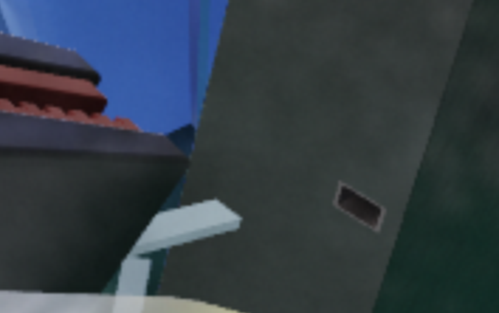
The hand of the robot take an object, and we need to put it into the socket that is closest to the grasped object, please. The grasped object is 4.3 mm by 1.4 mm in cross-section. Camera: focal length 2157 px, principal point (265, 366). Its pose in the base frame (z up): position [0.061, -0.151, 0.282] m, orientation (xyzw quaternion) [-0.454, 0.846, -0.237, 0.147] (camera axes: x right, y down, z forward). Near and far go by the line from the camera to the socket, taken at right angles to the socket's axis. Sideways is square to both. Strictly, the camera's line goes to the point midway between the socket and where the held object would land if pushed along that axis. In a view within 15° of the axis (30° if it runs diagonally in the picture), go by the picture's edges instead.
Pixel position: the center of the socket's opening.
(359, 206)
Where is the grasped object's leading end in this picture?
(226, 213)
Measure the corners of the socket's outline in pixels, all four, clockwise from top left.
(342, 184), (381, 208), (375, 229), (336, 205)
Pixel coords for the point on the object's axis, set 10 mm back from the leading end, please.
(172, 227)
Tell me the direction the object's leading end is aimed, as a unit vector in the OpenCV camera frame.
[0.61, -0.21, 0.77]
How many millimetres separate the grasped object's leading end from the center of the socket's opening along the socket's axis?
20.9 mm
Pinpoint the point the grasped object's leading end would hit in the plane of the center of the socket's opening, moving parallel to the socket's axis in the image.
(327, 155)
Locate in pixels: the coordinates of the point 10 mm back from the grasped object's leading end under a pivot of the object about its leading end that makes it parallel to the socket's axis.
(173, 244)
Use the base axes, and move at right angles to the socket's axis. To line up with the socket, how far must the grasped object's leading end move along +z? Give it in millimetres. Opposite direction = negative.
-3.8
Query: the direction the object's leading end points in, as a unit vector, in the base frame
[0.18, -0.81, -0.56]
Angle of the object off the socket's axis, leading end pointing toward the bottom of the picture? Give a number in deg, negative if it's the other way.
+10
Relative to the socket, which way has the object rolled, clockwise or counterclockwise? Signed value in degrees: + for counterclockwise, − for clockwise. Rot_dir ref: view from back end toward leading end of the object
-1
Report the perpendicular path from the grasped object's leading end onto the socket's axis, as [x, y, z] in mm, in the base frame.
[-6.4, -0.3, -3.8]
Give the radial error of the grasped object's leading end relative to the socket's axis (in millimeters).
7.5 mm
